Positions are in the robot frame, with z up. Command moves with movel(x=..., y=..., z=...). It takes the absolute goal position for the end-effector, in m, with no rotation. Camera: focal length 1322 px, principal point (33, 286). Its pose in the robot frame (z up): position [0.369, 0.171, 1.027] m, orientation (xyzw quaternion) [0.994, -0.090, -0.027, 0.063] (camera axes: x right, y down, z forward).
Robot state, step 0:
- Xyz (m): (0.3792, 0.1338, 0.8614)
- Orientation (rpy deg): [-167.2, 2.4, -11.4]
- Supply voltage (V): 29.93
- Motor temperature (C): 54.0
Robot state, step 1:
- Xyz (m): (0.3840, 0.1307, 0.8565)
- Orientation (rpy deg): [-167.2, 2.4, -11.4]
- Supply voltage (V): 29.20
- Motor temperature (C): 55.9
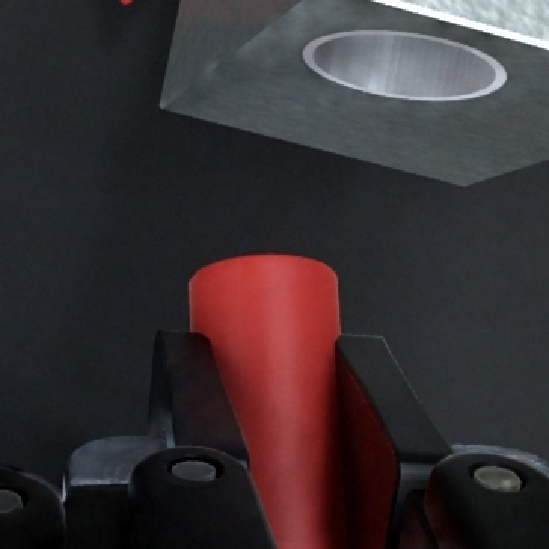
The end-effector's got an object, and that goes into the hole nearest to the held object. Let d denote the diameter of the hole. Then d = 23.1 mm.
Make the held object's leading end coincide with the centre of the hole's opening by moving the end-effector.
movel(x=0.4064, y=0.1545, z=0.8546)
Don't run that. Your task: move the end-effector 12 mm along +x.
movel(x=0.3960, y=0.1307, z=0.8565)
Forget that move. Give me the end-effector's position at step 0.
(0.3792, 0.1338, 0.8614)
